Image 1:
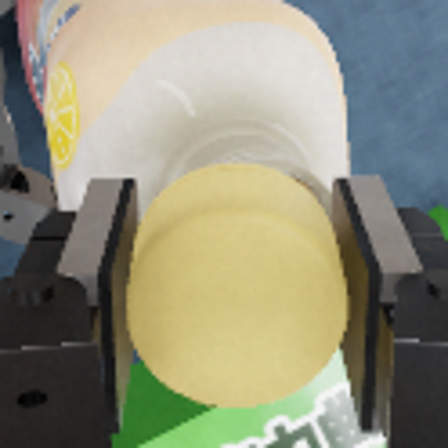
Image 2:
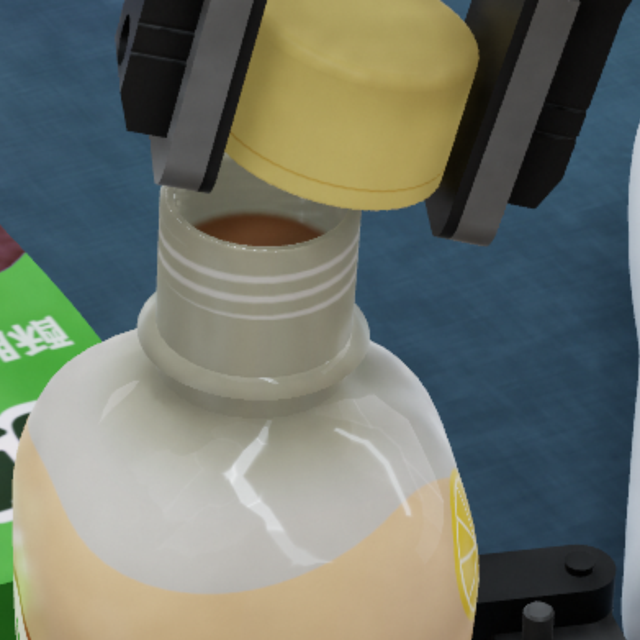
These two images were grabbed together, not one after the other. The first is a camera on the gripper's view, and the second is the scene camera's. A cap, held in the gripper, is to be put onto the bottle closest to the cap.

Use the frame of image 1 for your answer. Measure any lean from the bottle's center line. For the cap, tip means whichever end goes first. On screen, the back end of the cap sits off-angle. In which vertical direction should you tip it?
Up
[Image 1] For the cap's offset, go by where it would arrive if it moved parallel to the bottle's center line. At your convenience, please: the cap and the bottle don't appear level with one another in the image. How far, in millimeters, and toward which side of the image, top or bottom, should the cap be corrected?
Toward the bottom, 1.4 mm
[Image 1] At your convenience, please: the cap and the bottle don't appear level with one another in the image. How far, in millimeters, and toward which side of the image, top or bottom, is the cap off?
Toward the top, 1.4 mm
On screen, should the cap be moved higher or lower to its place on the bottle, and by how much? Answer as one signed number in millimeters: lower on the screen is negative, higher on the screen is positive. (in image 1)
-1.4 mm
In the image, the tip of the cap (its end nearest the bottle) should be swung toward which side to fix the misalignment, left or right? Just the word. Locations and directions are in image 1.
left
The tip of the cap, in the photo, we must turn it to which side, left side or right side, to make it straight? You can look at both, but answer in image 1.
left
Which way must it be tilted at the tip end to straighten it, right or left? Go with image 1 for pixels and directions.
left
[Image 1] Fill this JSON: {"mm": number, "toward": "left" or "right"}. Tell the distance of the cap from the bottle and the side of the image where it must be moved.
{"mm": 7.6, "toward": "right"}
